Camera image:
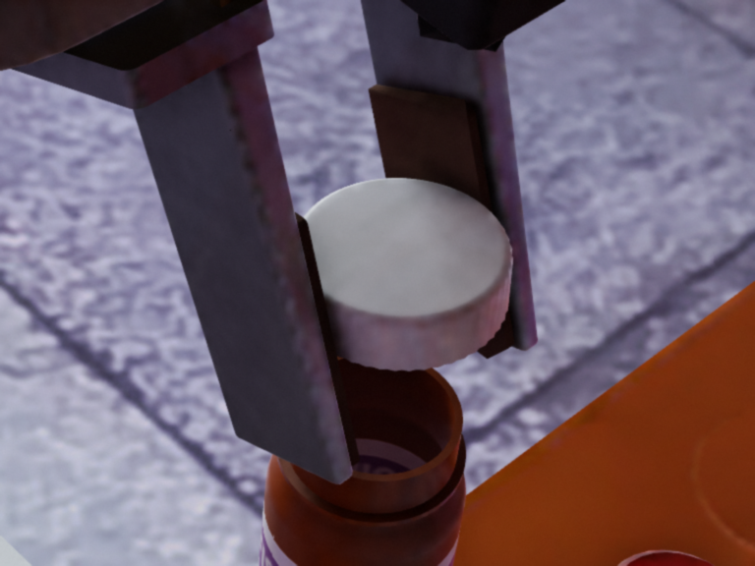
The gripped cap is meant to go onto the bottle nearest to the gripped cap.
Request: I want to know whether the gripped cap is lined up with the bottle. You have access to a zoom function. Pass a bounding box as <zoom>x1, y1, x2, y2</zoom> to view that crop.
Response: <zoom>140, 106, 600, 566</zoom>
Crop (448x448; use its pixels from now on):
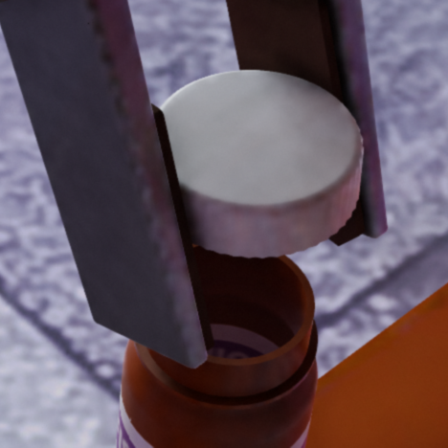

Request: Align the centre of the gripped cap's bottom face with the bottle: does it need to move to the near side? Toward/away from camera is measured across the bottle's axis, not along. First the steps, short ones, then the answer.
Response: Bottom at [252, 182], bottle at [230, 298]
Gap along the axis ≈ 29.5 mm
Pushed straight on, it lands at [236, 294]
Its miss has a component of 5.3 px to the far side
Scale that way ≈ 4.13 px/mm
Offset = 5.3 / 4.13 = 1.3 mm
Answer: yes

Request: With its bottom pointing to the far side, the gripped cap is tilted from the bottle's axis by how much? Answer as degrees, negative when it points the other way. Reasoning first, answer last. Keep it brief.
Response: Bottom at [252, 182]
10 mm back along its center line: [255, 139]
If it were straight, that would be at [258, 142]
The difference has a component of 2.0 px to the far side
At about 4.14 px/mm, that's 2.0 / 4.14 = 0.5 mm
Its upper end leans asin(0.5 / 10) = 3° that way, so its bottom points to the near side
Answer: -3

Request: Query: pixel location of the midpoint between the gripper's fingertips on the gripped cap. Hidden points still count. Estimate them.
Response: [242, 272]

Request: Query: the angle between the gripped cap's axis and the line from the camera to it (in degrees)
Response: 47°

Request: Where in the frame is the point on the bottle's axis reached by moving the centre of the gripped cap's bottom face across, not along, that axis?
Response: [246, 187]
